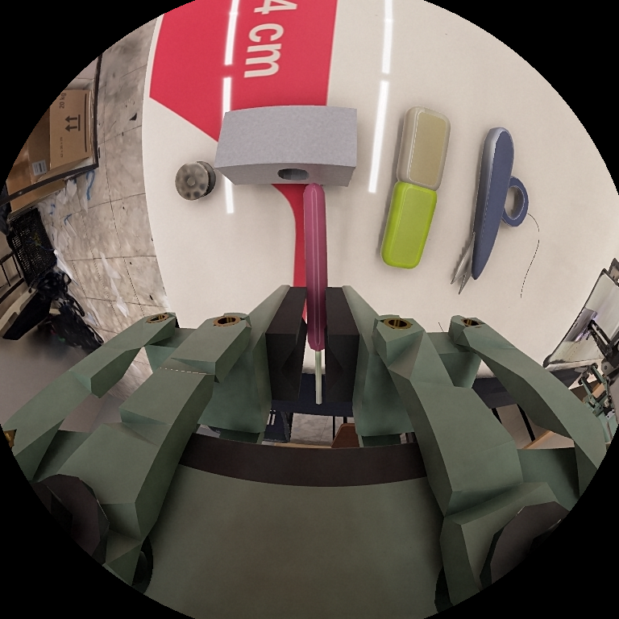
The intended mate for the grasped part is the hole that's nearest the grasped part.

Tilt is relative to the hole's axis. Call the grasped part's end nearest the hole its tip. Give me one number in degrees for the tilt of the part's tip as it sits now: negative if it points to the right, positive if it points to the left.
+5.1°
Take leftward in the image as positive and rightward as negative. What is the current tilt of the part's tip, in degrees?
5.1°
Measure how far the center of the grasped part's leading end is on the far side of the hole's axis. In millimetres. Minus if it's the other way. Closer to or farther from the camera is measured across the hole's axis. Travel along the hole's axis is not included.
-4
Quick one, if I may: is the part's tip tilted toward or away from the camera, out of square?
Away
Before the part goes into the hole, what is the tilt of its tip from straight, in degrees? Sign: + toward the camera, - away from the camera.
-1.7°
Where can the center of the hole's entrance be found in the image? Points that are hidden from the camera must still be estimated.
[293, 174]
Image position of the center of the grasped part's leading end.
[313, 183]
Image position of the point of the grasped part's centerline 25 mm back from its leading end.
[315, 234]
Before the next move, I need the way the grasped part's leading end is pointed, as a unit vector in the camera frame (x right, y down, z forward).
[-0.03, -0.98, -0.17]
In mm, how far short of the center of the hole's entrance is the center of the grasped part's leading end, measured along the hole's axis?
6 mm
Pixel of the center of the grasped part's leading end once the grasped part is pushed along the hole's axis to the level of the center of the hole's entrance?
[314, 172]
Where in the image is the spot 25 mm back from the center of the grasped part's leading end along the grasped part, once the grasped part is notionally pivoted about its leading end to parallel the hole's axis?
[310, 234]
